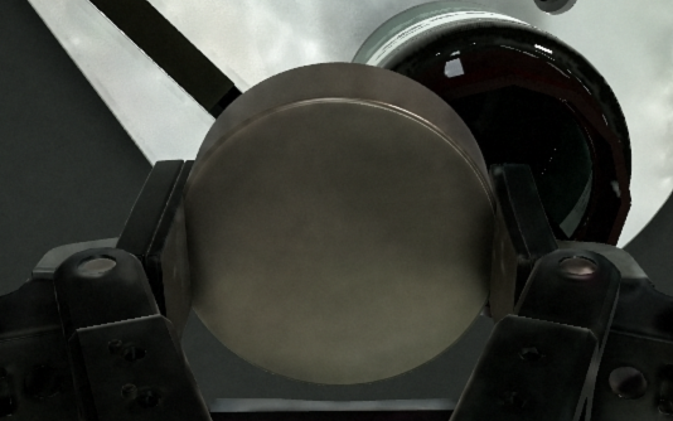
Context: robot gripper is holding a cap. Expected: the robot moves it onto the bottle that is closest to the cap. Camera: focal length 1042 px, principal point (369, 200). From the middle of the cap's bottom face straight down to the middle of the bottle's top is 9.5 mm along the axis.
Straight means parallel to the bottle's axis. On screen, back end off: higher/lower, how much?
Lower, 12°
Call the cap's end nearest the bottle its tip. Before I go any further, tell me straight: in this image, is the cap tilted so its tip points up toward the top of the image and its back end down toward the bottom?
Yes
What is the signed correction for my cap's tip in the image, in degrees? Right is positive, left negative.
-2°
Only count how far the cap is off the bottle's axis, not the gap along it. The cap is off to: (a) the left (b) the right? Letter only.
a
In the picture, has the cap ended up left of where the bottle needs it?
Yes
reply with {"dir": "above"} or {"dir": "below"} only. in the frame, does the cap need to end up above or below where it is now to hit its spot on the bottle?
{"dir": "below"}
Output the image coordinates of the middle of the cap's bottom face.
(340, 205)
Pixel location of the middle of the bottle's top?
(506, 200)
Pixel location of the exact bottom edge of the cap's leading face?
(341, 332)
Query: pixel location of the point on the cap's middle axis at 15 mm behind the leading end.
(338, 244)
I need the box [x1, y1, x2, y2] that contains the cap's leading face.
[190, 61, 489, 331]
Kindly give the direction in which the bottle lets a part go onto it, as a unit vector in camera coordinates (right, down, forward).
[-0.03, -0.24, 0.97]
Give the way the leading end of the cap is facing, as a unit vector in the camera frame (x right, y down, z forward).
[0.00, -0.43, 0.90]
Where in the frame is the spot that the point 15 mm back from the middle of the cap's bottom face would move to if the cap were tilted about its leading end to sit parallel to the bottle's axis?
(340, 227)
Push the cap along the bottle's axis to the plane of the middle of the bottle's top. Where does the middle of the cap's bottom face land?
(340, 192)
